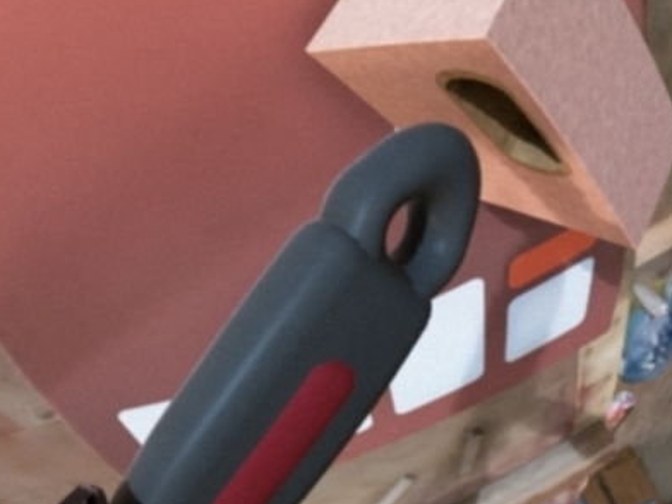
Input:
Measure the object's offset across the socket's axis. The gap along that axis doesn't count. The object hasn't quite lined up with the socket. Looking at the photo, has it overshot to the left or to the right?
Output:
It has overshot to the left.
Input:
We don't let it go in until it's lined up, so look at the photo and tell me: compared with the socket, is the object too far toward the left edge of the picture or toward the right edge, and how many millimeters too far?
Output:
Toward the left edge, 7.2 mm
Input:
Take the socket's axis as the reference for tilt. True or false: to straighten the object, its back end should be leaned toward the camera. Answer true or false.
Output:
false
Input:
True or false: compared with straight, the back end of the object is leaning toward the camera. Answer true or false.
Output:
true
